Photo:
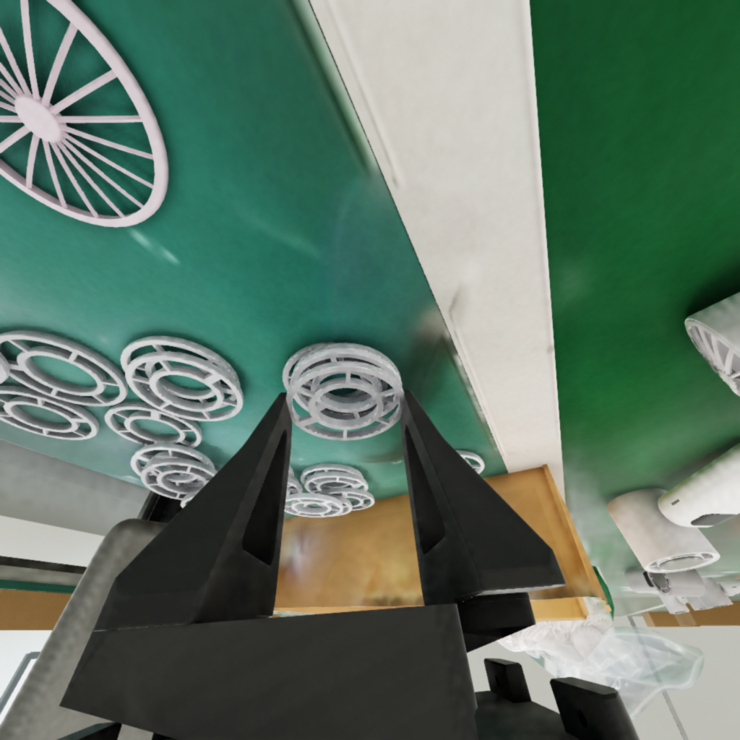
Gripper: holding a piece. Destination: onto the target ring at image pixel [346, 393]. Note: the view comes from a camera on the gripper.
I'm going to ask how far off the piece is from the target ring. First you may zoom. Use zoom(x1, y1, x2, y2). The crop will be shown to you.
zoom(260, 320, 460, 520)
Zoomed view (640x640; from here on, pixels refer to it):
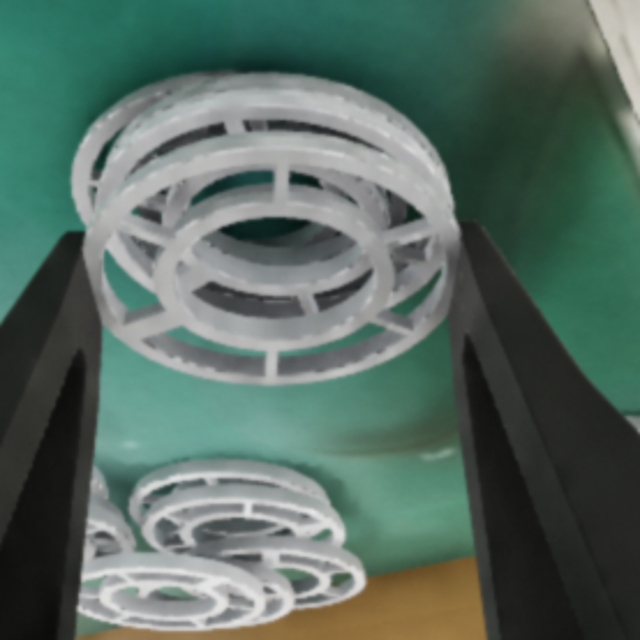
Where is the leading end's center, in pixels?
(275, 259)
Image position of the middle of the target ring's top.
(276, 235)
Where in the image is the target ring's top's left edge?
(93, 223)
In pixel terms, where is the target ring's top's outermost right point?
(454, 246)
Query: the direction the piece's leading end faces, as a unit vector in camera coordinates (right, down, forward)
[-0.06, -0.71, 0.70]
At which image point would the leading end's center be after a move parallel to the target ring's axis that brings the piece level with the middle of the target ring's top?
(278, 225)
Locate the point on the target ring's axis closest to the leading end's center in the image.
(273, 268)
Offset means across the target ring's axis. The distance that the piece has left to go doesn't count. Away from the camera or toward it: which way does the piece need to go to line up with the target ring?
away
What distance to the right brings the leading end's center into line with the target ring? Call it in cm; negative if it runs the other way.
-0.02
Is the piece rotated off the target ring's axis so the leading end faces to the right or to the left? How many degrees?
Left, 3°
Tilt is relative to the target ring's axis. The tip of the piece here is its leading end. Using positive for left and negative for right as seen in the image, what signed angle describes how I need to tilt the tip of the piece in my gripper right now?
-3°
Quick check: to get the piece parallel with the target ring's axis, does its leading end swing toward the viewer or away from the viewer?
Toward
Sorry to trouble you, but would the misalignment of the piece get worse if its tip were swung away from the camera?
Yes
